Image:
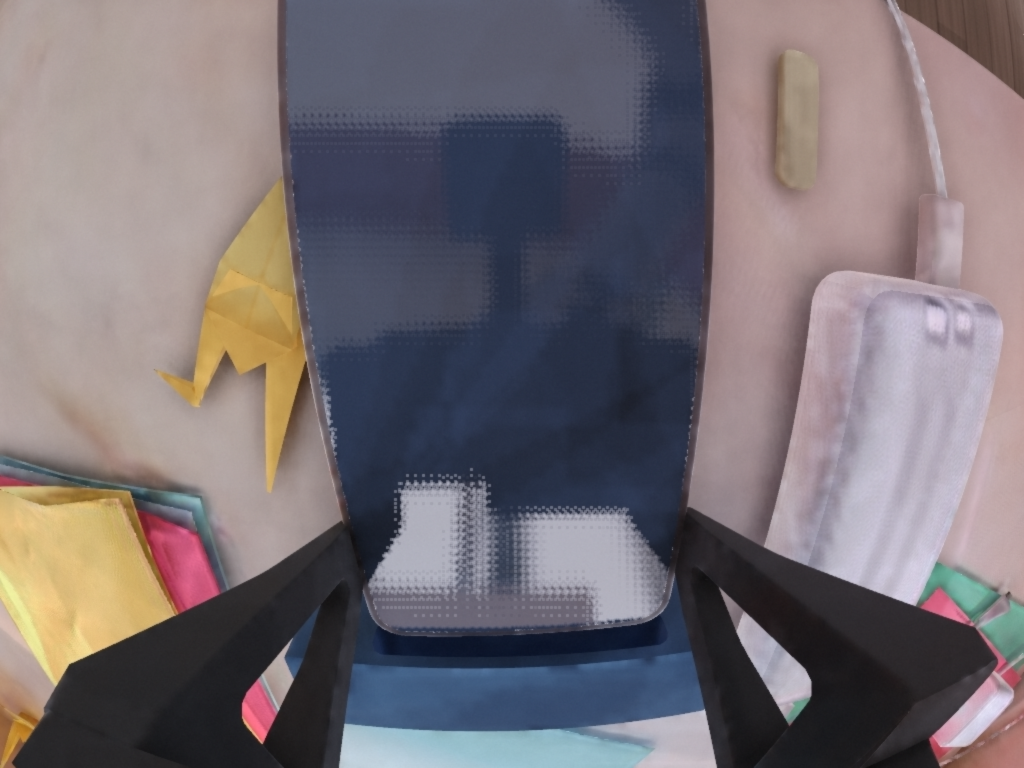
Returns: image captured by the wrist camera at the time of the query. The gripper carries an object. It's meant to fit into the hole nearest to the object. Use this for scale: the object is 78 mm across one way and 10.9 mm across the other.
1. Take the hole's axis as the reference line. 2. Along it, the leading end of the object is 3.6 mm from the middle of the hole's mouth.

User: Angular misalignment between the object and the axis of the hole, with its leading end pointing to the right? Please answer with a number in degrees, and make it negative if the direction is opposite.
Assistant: 1
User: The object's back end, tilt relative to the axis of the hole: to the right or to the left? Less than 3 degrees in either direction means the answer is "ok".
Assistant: ok
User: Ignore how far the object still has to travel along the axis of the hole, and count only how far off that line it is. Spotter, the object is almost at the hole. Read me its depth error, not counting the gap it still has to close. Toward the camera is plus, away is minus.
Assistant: -2.1 mm
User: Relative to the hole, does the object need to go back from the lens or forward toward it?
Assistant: Forward toward the lens, 2.1 mm.
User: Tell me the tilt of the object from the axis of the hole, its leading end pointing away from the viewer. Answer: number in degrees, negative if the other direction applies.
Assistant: 4
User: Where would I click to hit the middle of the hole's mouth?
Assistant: (520, 638)
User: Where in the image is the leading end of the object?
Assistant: (520, 624)
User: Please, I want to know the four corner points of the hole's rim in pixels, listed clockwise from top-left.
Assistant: (378, 620), (659, 611), (671, 643), (369, 653)
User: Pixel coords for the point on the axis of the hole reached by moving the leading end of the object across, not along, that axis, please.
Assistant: (520, 629)
